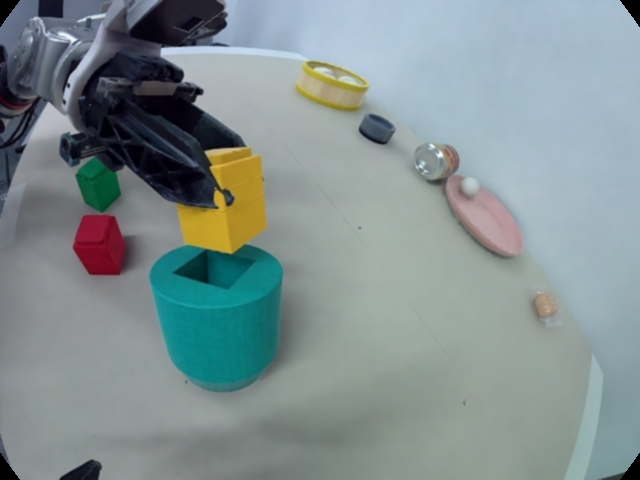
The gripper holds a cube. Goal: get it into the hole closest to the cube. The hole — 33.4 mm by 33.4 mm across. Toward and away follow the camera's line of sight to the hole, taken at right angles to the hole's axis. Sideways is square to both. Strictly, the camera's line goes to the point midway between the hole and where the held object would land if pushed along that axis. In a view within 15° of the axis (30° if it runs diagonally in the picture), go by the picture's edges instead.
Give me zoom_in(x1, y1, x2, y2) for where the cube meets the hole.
zoom_in(130, 80, 370, 320)
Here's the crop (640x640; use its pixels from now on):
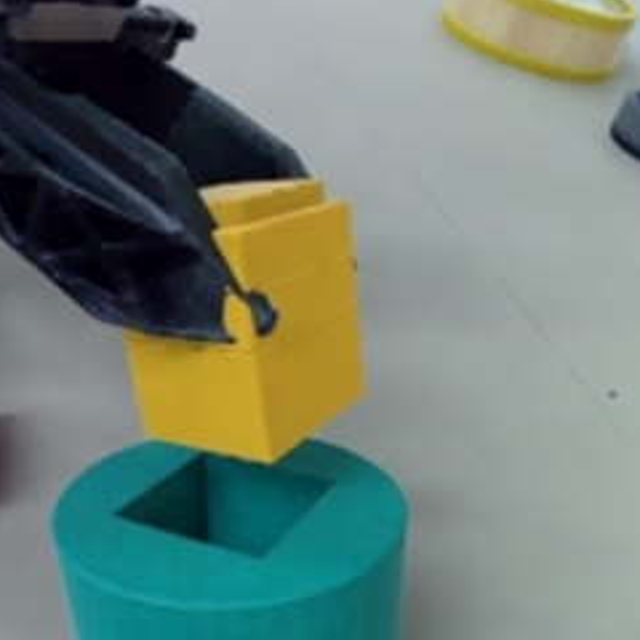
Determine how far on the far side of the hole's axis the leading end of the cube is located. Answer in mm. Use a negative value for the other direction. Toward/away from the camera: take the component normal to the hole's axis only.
3.9
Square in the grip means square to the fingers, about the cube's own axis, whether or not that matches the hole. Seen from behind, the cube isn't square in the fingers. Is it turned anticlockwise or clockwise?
clockwise
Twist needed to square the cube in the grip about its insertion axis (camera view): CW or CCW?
CCW
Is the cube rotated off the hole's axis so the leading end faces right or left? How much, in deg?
right, 9°
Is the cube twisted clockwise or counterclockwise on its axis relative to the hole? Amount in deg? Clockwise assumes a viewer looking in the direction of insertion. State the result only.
clockwise, 9°
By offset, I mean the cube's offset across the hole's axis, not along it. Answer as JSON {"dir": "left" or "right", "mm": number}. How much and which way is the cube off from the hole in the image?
{"dir": "right", "mm": 6.1}
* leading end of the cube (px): (256, 414)
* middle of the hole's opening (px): (227, 497)
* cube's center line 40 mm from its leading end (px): (228, 206)
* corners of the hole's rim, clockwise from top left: (111, 515), (203, 451), (337, 481), (262, 559)
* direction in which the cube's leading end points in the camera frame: [0.01, 0.90, 0.43]
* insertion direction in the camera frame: [-0.12, 0.93, 0.35]
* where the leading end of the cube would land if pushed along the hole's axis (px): (257, 488)
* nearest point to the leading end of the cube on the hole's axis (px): (224, 422)
